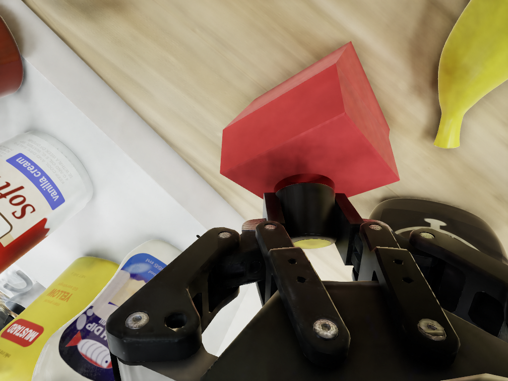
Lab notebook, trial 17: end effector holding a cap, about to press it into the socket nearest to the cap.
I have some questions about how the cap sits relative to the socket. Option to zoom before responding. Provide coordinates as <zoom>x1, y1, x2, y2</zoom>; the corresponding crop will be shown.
<zoom>230, 130, 380, 280</zoom>
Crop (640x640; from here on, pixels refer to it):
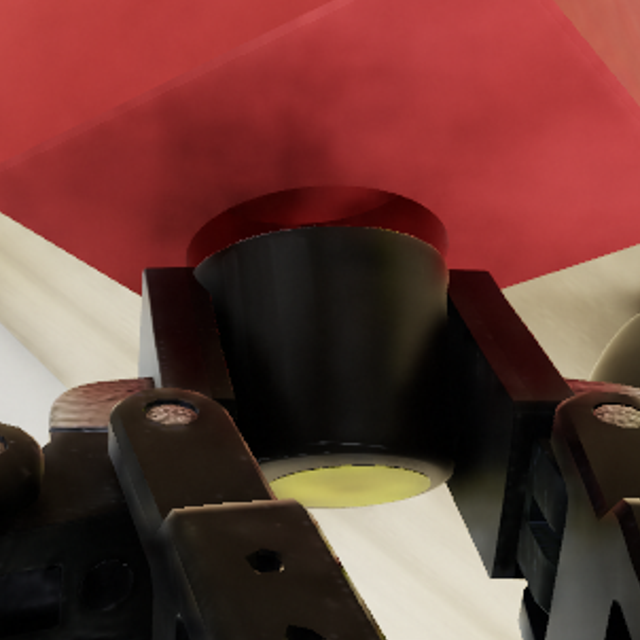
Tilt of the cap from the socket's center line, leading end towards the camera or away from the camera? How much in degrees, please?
towards, 6°
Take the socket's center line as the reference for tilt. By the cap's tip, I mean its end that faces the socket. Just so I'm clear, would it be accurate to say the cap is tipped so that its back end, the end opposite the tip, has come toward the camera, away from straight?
No
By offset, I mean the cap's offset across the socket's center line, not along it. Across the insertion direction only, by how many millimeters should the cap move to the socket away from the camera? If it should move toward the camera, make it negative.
+9 mm
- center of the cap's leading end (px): [316, 278]
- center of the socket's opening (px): [315, 256]
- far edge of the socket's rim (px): [320, 316]
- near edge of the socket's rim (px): [309, 186]
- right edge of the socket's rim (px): [448, 245]
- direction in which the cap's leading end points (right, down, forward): [-0.01, -0.91, 0.40]
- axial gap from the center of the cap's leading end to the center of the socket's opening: 8 mm
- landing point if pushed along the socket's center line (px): [311, 222]
